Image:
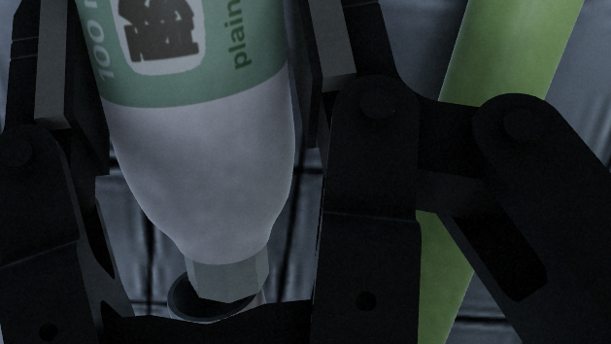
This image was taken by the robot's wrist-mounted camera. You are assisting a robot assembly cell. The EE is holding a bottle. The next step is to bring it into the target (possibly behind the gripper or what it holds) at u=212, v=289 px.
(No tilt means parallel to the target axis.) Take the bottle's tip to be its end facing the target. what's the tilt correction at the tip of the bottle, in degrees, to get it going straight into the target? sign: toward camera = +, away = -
+2°
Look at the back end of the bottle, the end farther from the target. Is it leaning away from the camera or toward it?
Toward it
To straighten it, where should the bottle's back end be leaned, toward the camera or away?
It should be leaned away from the camera.
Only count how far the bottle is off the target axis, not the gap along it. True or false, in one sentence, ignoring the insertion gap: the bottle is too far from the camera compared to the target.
False, it is not too far from the camera.
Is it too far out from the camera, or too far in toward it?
Too far in toward the camera, 3 mm.
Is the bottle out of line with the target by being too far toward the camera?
Yes
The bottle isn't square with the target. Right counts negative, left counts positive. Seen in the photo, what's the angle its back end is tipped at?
-5°
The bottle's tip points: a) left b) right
a
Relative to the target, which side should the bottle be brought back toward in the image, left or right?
Left
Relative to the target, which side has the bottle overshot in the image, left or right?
Right
